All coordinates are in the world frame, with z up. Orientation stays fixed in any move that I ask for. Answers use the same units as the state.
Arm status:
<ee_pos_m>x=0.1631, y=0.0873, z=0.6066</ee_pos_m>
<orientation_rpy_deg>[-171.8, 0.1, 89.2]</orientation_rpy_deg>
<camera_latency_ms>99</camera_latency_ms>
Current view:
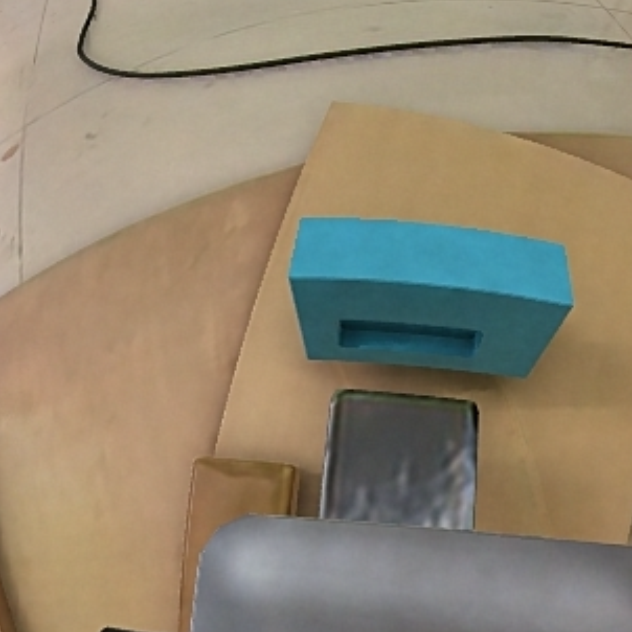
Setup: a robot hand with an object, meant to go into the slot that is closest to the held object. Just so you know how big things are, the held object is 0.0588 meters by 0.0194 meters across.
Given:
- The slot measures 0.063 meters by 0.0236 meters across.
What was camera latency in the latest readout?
99 ms
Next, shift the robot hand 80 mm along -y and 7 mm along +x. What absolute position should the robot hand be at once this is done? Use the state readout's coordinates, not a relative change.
x=0.1701, y=0.0073, z=0.6066
